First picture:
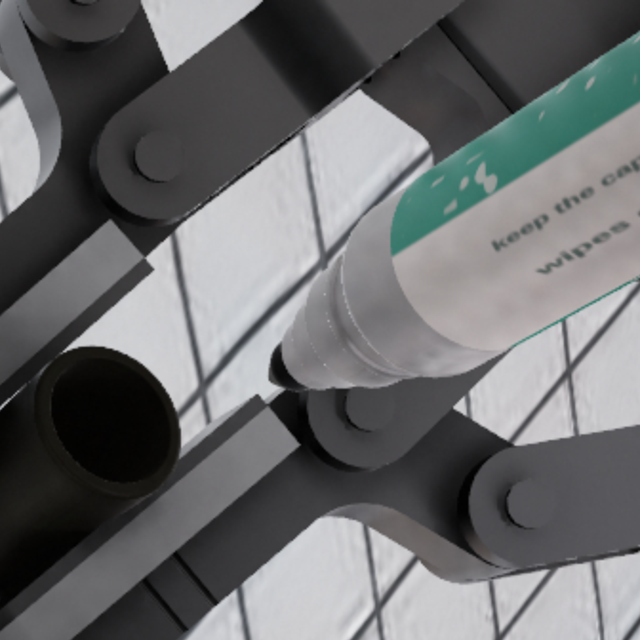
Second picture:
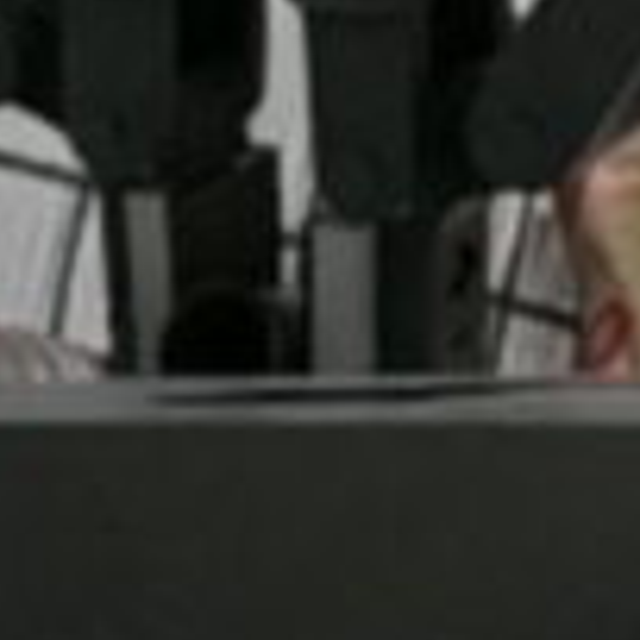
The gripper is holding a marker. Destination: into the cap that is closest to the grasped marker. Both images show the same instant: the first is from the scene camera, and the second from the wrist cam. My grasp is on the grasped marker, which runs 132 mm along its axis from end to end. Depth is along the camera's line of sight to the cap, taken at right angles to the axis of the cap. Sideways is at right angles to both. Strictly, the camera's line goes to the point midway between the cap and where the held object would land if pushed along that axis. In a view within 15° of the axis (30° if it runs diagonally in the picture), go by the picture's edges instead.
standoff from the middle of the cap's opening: 27.1 mm
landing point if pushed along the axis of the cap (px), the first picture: x=128, y=490
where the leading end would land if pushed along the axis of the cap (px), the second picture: x=258, y=397

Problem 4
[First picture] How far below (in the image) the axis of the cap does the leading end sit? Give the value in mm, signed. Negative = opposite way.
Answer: 6.3
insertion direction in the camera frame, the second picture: [0.52, 0.12, 0.84]
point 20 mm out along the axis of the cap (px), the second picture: x=118, y=330
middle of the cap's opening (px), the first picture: x=111, y=419
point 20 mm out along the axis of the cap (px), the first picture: x=215, y=335
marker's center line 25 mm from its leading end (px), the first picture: x=406, y=298

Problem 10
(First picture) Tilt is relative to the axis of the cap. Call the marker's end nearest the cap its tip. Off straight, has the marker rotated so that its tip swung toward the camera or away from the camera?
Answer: Away from the camera

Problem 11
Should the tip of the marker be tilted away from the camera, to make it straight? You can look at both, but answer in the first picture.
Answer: No

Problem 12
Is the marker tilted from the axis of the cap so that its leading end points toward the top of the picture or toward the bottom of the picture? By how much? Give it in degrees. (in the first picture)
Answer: 3.4° up
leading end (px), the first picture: x=274, y=377
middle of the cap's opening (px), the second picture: x=217, y=350
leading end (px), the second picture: x=123, y=374

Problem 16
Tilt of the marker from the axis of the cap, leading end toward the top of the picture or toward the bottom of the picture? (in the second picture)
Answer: up

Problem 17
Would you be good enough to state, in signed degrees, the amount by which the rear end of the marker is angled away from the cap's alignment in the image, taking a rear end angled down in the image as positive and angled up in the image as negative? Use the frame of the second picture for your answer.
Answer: +9.8°

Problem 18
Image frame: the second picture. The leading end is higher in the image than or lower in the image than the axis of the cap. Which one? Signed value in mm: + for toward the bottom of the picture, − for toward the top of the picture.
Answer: 4.2

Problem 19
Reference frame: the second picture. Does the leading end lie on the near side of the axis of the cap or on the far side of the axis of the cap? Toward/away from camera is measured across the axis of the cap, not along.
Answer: near side

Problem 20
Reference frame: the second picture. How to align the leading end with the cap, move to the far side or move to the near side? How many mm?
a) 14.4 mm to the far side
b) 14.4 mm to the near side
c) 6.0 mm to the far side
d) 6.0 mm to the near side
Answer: c
